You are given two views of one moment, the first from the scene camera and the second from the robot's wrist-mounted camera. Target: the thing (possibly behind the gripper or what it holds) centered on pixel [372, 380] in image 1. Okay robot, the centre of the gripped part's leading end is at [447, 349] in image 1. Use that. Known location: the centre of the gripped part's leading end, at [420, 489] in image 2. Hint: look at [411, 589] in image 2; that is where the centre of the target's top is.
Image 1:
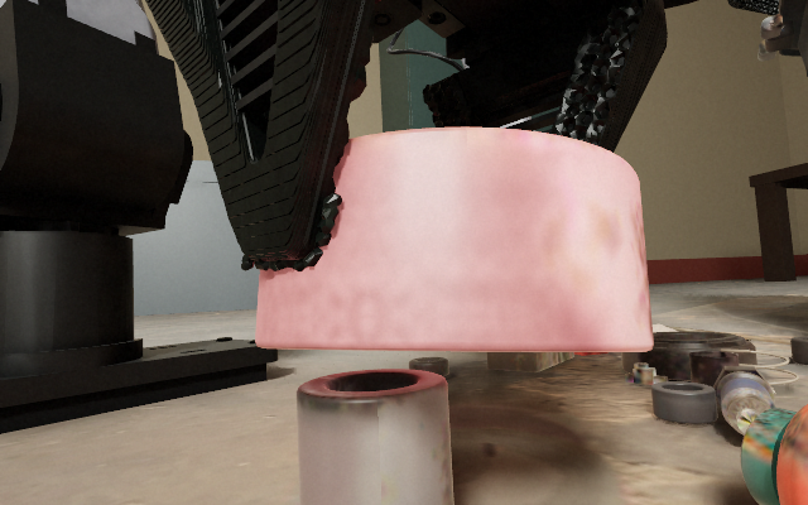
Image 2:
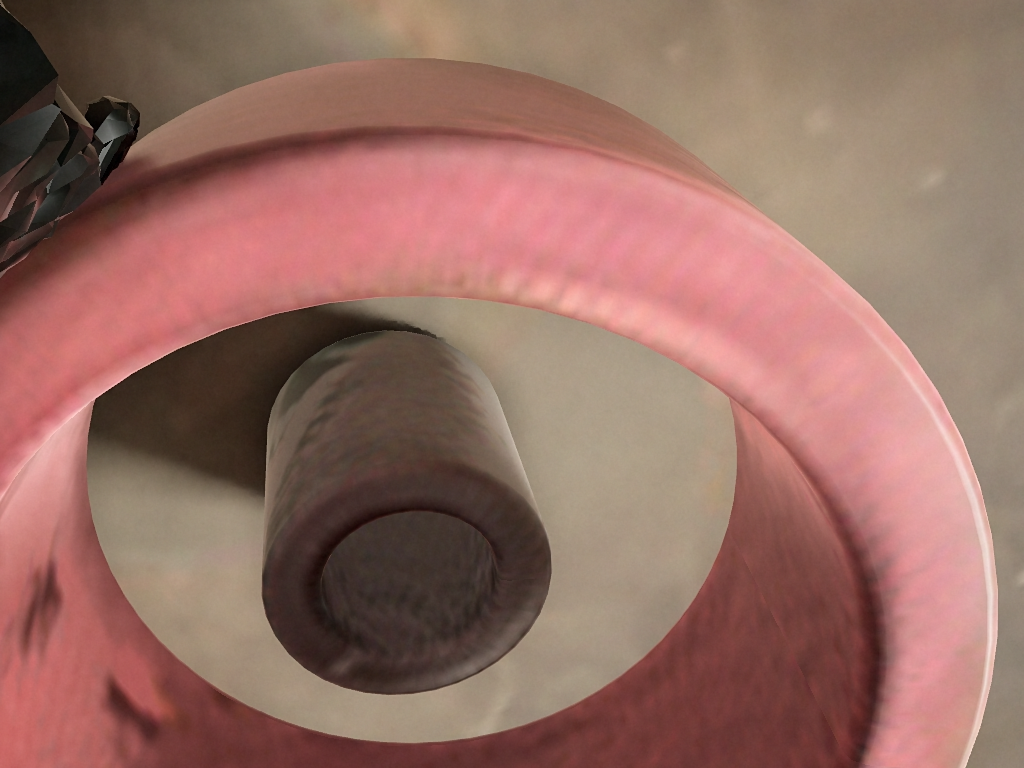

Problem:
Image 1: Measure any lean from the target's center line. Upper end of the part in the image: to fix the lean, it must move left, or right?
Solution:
left

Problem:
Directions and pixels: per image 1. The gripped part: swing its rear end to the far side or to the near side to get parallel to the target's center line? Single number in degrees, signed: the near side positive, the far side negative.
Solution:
7

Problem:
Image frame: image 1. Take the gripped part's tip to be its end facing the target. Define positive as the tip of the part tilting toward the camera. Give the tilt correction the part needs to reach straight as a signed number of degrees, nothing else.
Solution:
-7

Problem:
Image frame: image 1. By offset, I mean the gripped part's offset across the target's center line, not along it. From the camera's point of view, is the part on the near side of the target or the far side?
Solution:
The far side.
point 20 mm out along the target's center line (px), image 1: [367, 273]
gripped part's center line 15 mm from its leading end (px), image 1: [446, 271]
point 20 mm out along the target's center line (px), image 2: [437, 752]
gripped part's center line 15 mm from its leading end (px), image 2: [420, 594]
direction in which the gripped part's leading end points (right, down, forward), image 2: [-0.08, -0.40, 0.91]
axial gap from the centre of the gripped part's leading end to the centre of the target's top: 5 mm
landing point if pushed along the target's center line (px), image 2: [414, 459]
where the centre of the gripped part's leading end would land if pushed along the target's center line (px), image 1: [448, 375]
